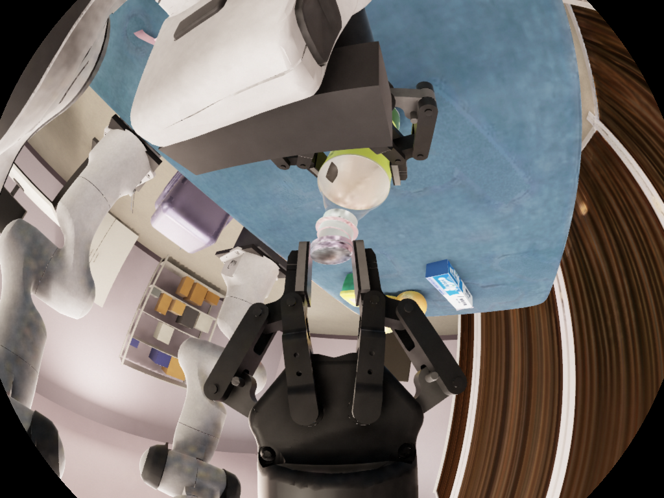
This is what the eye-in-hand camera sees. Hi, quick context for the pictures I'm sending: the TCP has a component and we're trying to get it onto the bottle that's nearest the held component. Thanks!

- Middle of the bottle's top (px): (333, 238)
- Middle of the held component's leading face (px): (331, 245)
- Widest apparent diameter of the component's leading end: 43 px
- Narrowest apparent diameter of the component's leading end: 20 px
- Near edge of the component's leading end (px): (334, 234)
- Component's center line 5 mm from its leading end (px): (331, 252)
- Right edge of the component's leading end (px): (352, 246)
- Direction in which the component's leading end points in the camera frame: [-0.03, -0.89, 0.45]
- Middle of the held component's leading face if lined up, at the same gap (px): (331, 248)
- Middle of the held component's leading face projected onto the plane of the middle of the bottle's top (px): (334, 234)
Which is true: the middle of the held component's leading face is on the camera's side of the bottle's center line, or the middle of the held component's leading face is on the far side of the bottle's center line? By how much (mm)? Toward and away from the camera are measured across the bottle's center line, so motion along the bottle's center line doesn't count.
3.9 mm to the camera's side
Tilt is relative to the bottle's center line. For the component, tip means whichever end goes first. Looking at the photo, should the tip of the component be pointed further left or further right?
It should be pointed further right.
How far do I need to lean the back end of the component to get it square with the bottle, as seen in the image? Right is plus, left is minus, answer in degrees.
-15°
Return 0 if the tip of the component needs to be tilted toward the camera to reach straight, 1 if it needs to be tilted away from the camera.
1
